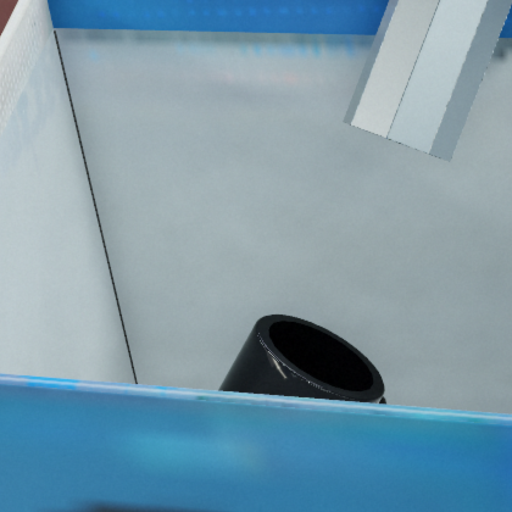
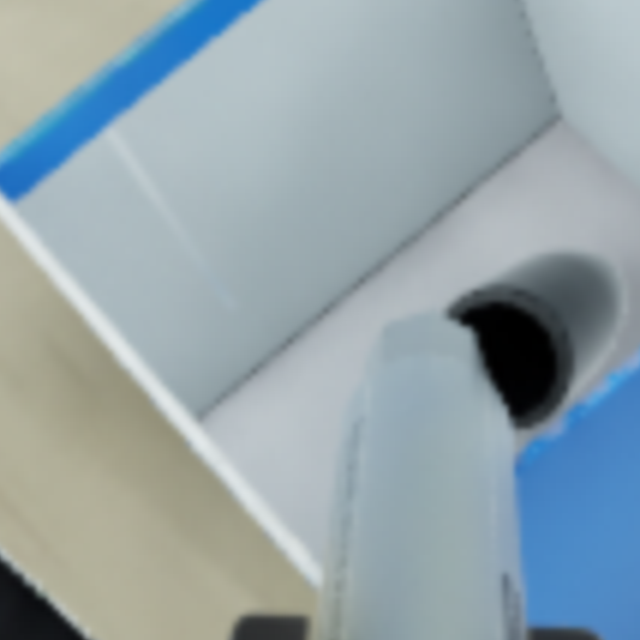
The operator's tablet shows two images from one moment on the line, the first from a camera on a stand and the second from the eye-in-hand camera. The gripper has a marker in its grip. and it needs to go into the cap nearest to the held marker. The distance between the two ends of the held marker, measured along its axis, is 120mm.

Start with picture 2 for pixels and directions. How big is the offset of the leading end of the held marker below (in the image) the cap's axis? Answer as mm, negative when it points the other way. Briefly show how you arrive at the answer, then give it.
Leading end at [426, 369], cap at [499, 361]
Gap along the axis ≈ 36.0 mm
Pushed straight in, it lands at [506, 311]
Its miss has a component of 49.9 px up in the image
Scale that way ≈ 6.65 px/mm
Offset = 49.9 / 6.65 = 7.5 mm
Answer: -7.5
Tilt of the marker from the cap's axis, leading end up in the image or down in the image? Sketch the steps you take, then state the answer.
Leading end at [426, 369]
50 mm back along its center line: [420, 516]
If it were straight, that would be at [280, 474]
The difference has a component of 37.5 px down in the image
At about 8.64 px/mm, that's 37.5 / 8.64 = 4.3 mm
Its tail end leans asin(4.3 / 50) = 5° that way, so its leading end points up in the image
Answer: up
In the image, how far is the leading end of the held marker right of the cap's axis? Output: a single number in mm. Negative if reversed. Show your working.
Leading end at [426, 369], cap at [499, 361]
Gap along the axis ≈ 36.0 mm
Pushed straight in, it lands at [506, 311]
Its miss has a component of 7.0 px right
Scale that way ≈ 6.47 px/mm
Offset = 7.0 / 6.47 = 1.1 mm
Answer: 1.1
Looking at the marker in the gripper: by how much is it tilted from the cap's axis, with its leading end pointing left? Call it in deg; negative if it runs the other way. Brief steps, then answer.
Leading end at [426, 369]
50 mm back along its center line: [420, 516]
If it were straight, that would be at [280, 474]
The difference has a component of 130.9 px right
At about 8.38 px/mm, that's 130.9 / 8.38 = 15.6 mm
Its tail end leans asin(15.6 / 50) = 18° that way, so its leading end points left
Answer: 18
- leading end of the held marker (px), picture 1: [395, 142]
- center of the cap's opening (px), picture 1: [321, 355]
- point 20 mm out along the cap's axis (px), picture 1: [384, 246]
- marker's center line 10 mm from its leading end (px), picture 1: [421, 75]
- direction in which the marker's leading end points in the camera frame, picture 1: [-0.35, 0.93, 0.13]
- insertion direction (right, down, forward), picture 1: [-0.42, 0.80, 0.42]
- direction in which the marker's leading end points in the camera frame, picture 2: [-0.05, -0.34, 0.94]
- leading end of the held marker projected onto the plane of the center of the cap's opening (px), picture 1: [279, 345]
